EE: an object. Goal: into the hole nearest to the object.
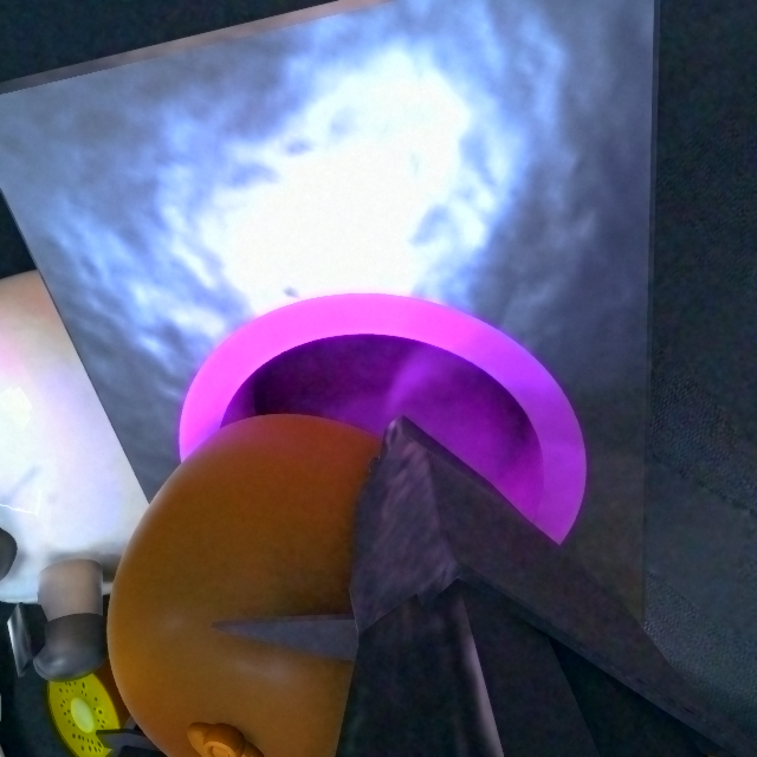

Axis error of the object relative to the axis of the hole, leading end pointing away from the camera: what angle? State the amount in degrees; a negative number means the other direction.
1

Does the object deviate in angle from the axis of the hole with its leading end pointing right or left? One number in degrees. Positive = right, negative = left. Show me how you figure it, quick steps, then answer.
Leading end at [320, 539]
30 mm back along its center line: [235, 727]
If it were straight, that would be at [269, 740]
The difference has a component of 36.3 px left
At about 9.34 px/mm, that's 36.3 / 9.34 = 3.9 mm
Its rear end leans asin(3.9 / 30) = 7° that way, so its leading end points right
Answer: 7

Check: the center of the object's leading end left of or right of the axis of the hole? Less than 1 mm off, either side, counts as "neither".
Left

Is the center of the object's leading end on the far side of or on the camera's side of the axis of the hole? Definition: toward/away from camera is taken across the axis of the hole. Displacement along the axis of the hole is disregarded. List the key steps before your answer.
Leading end at [320, 539], hole at [377, 478]
Gap along the axis ≈ 5.7 mm
Pushed straight in, it lands at [326, 514]
Its miss has a component of 45.0 px away from the camera
Scale that way ≈ 4.93 px/mm
Offset = 45.0 / 4.93 = 9.1 mm
Answer: Far side

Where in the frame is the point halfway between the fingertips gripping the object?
[296, 538]

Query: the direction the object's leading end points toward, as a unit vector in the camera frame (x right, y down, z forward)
[0.22, -0.43, 0.88]

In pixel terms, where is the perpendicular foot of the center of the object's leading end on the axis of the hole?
[373, 503]
